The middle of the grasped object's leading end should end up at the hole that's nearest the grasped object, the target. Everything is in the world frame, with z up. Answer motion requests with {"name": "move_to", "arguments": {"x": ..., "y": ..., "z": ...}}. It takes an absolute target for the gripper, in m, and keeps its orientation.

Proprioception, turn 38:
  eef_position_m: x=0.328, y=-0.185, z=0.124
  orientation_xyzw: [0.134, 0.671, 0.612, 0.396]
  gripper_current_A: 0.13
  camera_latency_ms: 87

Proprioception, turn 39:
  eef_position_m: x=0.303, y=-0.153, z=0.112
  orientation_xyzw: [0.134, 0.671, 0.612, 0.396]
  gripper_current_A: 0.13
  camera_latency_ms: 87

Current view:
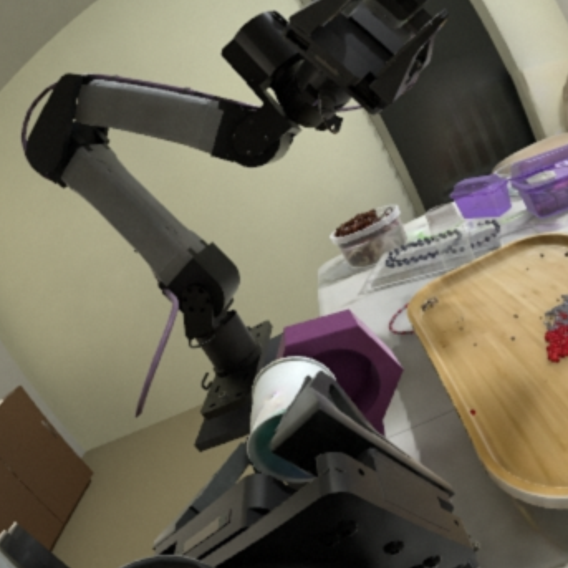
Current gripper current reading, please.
0.13 A
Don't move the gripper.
{"name": "move_to", "arguments": {"x": 0.303, "y": -0.153, "z": 0.112}}
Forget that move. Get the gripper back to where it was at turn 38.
{"name": "move_to", "arguments": {"x": 0.328, "y": -0.185, "z": 0.124}}
